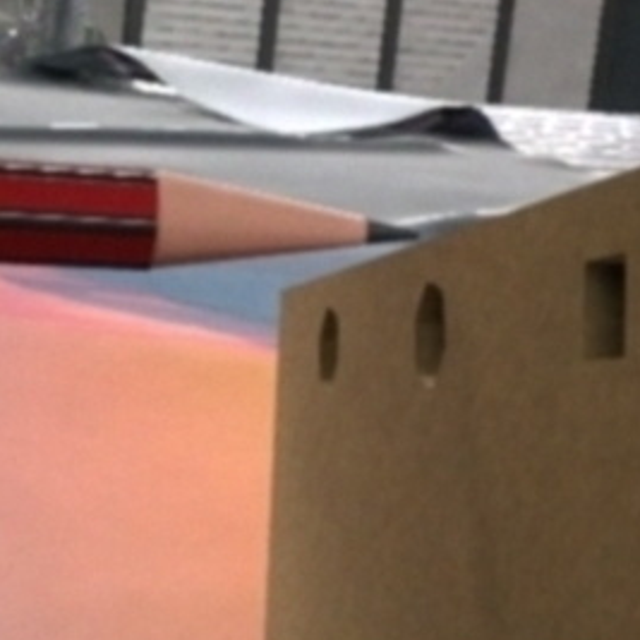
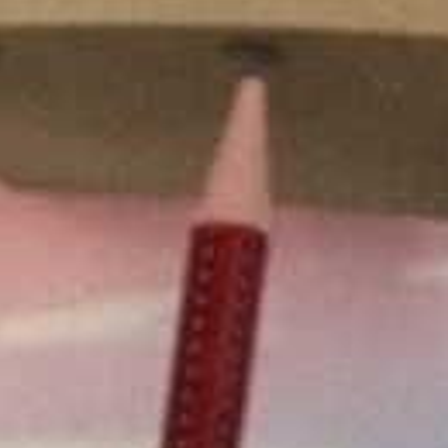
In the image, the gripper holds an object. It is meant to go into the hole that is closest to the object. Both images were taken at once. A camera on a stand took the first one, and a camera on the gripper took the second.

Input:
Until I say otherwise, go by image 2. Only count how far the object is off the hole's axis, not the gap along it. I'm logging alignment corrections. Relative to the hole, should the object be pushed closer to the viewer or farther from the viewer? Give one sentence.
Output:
It should be pushed farther from the viewer.

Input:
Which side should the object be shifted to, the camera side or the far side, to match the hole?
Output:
The far side, 7.3 mm.

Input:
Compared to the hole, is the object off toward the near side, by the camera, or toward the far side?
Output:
Toward the near side, 7.3 mm.
